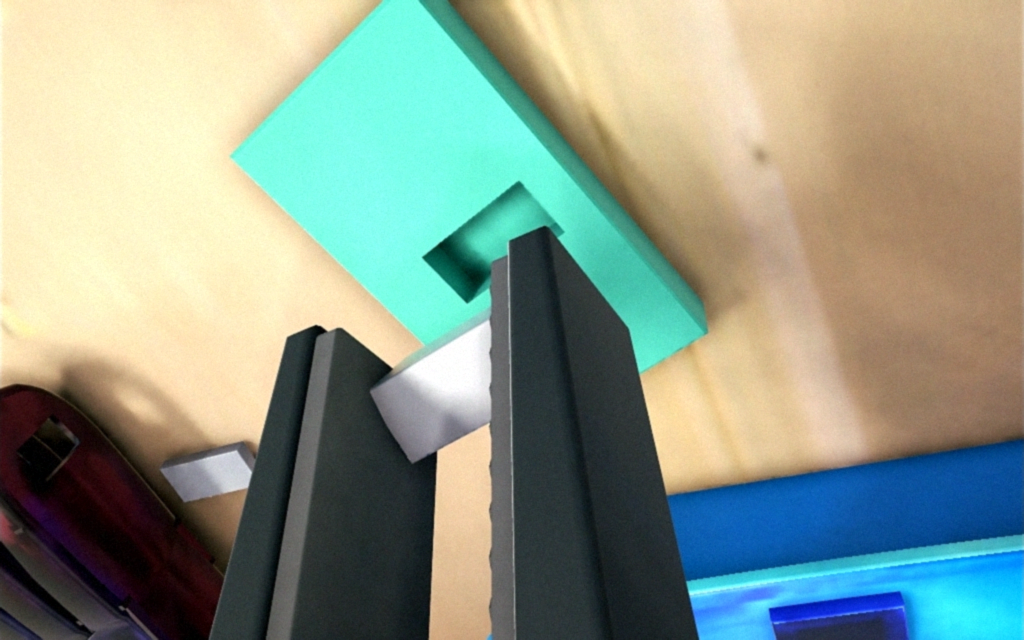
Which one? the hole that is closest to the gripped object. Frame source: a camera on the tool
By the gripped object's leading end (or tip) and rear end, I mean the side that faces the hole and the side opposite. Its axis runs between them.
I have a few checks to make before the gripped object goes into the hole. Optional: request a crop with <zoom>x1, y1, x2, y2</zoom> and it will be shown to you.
<zoom>330, 80, 750, 500</zoom>
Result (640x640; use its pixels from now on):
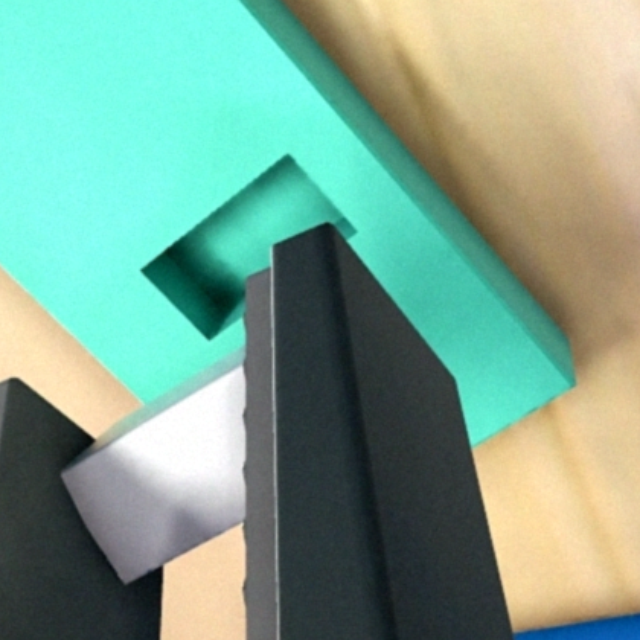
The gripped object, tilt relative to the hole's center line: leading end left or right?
Right
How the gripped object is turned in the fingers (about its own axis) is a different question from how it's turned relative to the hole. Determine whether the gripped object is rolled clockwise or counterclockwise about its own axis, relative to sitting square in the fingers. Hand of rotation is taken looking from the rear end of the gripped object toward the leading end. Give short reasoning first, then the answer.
Across its leading end, its midline runs from (206, 367) to (274, 470)
Square in the fingers, that would run from (214, 363) to (266, 474)
So it's rolled about 9° counterclockwise
Final answer: Counterclockwise
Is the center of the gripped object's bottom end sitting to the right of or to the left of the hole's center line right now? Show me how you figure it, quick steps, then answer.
Leading end at (240, 419), hole at (246, 251)
Gap along the axis ≈ 31.2 mm
Pushed straight in, it lands at (284, 249)
Its miss has a component of 35.5 px right
Scale that way ≈ 9.78 px/mm
Offset = 35.5 / 9.78 = 3.6 mm
Final answer: Right
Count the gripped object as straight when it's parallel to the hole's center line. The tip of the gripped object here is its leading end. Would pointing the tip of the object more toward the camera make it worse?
No
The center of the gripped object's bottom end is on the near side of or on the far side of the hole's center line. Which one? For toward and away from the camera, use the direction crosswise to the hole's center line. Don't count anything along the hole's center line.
Near side
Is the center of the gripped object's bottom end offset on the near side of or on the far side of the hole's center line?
Near side
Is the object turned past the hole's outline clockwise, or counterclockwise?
clockwise
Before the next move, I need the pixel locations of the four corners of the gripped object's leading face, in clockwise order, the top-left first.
(114, 423), (305, 307), (375, 415), (180, 521)
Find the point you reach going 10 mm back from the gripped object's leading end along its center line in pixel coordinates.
(196, 465)
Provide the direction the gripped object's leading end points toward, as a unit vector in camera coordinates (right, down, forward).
[0.29, -0.30, 0.91]
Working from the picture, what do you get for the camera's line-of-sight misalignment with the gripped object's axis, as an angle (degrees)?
28°
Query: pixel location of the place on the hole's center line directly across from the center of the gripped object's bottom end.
(193, 420)
